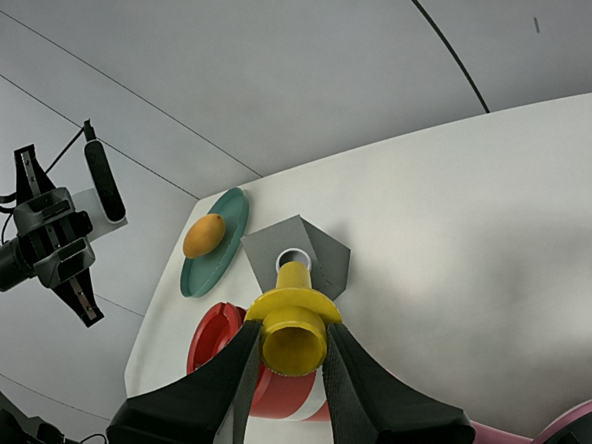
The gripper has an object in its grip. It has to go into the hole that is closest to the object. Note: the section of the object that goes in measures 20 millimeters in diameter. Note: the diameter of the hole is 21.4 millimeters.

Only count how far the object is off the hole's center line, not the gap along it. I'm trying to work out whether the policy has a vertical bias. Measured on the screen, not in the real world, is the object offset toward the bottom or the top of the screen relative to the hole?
Bottom

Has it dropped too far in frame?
Yes

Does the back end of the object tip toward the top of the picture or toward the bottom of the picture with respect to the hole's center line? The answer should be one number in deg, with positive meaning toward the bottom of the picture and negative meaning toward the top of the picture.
13

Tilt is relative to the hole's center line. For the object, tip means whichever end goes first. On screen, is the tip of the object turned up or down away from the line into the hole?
up

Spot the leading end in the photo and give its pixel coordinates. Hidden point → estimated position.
(293,276)

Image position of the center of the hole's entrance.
(293,265)

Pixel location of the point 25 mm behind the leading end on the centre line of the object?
(293,293)

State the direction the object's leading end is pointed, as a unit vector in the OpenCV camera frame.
[0.00, -0.19, 0.98]

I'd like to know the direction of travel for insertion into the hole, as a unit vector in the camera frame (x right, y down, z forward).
[-0.01, 0.03, 1.00]

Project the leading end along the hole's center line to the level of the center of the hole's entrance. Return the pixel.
(293,272)

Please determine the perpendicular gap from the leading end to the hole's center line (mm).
4
